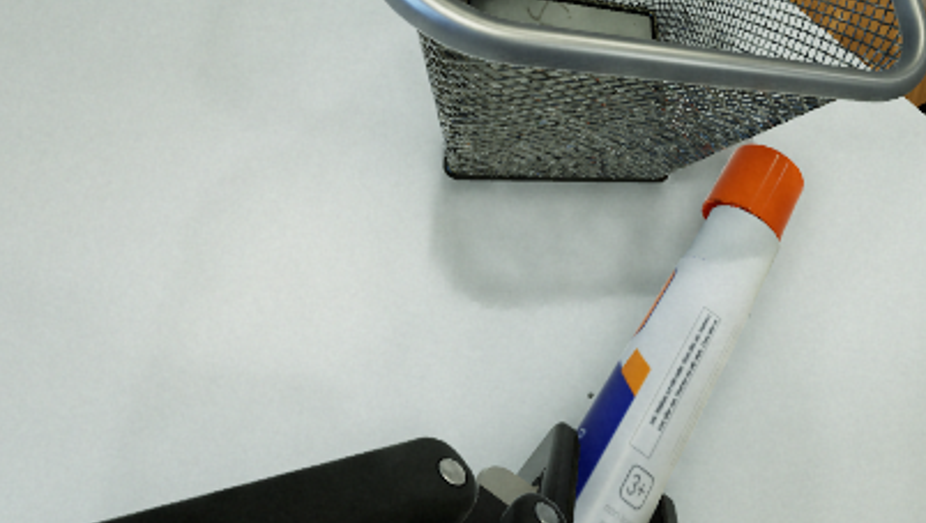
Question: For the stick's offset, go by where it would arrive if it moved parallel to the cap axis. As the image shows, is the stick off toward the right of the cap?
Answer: Yes
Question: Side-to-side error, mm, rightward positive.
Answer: 2 mm
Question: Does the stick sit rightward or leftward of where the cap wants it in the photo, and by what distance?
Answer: Rightward, 2 mm
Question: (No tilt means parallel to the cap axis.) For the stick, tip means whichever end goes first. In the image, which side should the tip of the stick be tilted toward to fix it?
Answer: Left
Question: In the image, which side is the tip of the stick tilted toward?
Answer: Right
